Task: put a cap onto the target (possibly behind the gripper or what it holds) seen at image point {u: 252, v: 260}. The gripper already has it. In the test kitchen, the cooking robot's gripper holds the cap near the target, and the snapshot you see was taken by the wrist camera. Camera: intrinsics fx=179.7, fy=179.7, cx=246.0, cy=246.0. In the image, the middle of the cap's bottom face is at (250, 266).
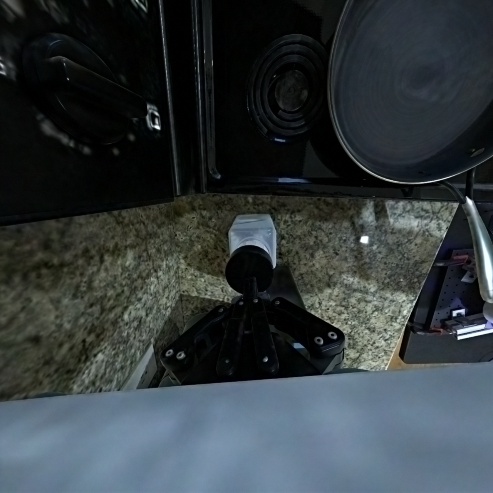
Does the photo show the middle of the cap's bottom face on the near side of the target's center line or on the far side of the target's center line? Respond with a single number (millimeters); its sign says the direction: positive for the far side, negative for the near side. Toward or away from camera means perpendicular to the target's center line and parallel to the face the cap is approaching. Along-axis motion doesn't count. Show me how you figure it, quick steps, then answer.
Leading end at (250, 266), target at (252, 260)
Gap along the axis ≈ 31.0 mm
Pushed straight on, it lands at (250, 256)
Its miss has a component of 4.7 px to the near side
Scale that way ≈ 0.66 px/mm
Offset = 4.7 / 0.66 = 7.1 mm
=> -7.1
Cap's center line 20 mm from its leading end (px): (249, 274)
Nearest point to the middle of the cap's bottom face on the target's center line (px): (251, 271)
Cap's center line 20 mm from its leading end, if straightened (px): (249, 274)
